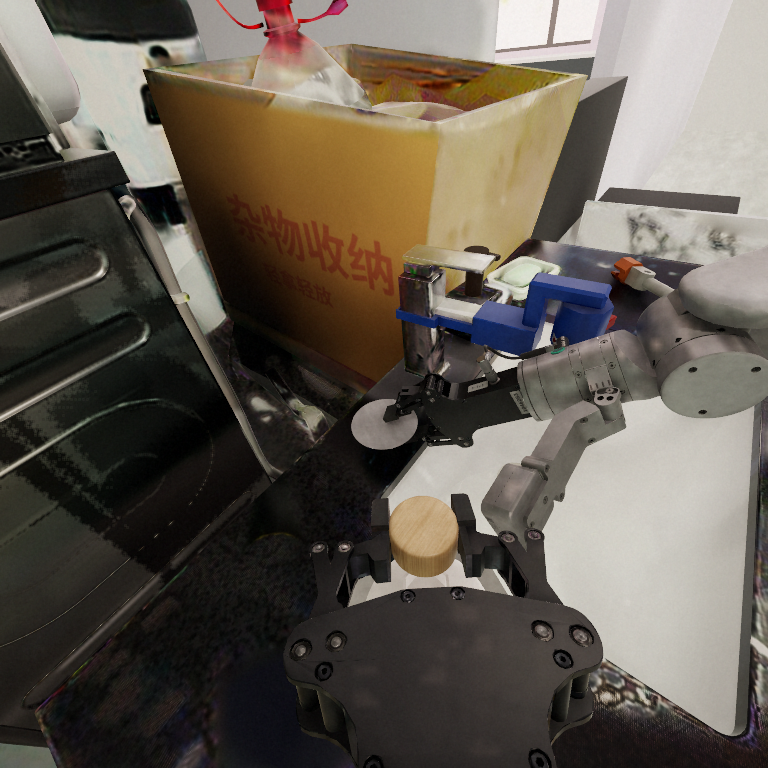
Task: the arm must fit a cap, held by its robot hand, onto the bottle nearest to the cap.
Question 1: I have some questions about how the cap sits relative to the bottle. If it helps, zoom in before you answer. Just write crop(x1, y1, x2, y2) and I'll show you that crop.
crop(320, 470, 510, 660)
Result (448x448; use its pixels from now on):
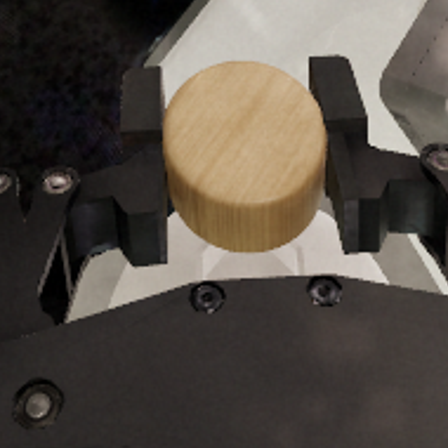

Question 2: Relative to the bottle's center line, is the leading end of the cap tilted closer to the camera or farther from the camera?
closer

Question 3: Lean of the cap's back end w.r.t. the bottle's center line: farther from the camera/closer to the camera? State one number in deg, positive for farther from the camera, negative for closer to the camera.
6

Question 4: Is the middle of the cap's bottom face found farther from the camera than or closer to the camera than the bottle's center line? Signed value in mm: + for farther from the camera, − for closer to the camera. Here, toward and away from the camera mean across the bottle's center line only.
7

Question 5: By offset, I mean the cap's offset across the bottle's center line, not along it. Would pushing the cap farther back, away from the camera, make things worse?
Yes

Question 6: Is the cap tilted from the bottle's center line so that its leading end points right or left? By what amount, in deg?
left, 1°
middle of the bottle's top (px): (250, 273)
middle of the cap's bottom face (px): (244, 175)
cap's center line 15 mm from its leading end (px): (243, 130)
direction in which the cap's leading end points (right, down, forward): [0.08, 0.80, 0.59]
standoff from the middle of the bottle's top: 30 mm
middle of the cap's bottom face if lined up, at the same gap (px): (247, 213)
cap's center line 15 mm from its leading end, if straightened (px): (242, 139)
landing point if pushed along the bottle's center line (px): (248, 237)
